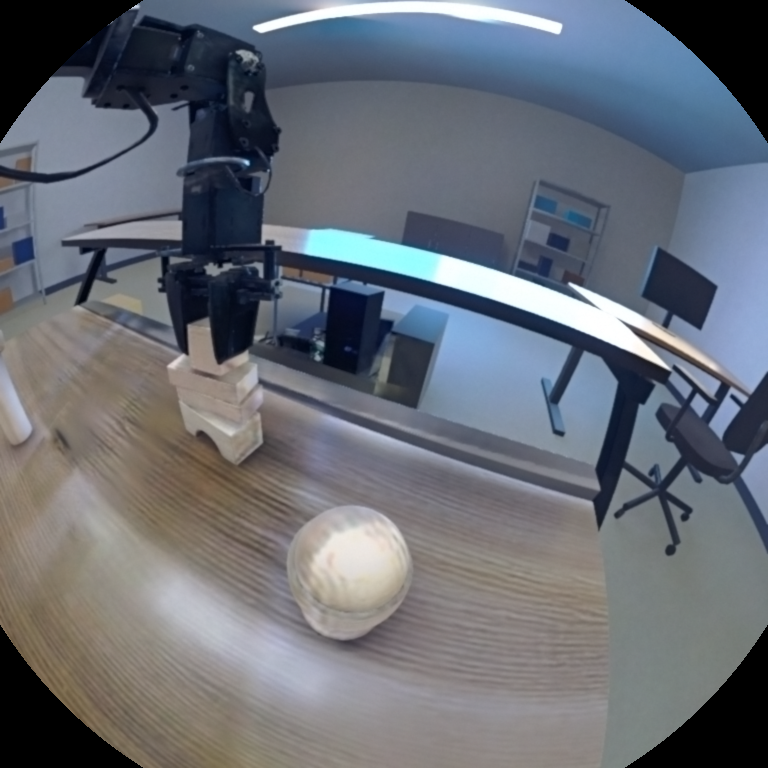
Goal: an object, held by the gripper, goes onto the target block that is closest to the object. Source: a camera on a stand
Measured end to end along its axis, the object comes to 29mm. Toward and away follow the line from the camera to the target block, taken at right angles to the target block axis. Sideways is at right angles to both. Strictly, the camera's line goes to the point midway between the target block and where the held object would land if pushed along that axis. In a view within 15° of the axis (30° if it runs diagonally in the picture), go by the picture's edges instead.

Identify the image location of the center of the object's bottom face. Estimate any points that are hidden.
(219, 364)
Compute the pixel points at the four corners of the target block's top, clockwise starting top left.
(166, 366), (191, 347), (257, 363), (235, 385)
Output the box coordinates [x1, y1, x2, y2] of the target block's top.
[166, 347, 257, 385]
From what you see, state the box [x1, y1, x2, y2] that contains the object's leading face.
[190, 354, 248, 376]
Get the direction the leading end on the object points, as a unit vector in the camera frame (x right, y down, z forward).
[-0.10, 0.90, 0.43]
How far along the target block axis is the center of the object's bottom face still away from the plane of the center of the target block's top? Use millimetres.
4.1 mm
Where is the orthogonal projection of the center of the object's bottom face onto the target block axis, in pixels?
(209, 359)
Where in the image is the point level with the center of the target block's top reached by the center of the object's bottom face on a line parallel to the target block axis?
(220, 369)
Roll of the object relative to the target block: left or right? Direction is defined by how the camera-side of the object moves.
left
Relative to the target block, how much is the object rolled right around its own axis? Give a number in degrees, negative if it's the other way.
-8
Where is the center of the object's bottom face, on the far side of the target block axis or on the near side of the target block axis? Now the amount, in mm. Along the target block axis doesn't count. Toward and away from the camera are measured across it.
near side, 8.3 mm
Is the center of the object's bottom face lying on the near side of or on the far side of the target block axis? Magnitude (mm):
near side, 8.3 mm
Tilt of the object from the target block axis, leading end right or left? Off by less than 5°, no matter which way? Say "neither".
neither
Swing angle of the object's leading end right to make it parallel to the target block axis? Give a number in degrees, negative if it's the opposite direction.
0
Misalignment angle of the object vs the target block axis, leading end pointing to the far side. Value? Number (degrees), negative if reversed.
-8
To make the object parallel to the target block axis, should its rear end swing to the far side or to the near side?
near side
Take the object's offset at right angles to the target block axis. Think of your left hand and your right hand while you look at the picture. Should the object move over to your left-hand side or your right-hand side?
It should move over to the left-hand side.
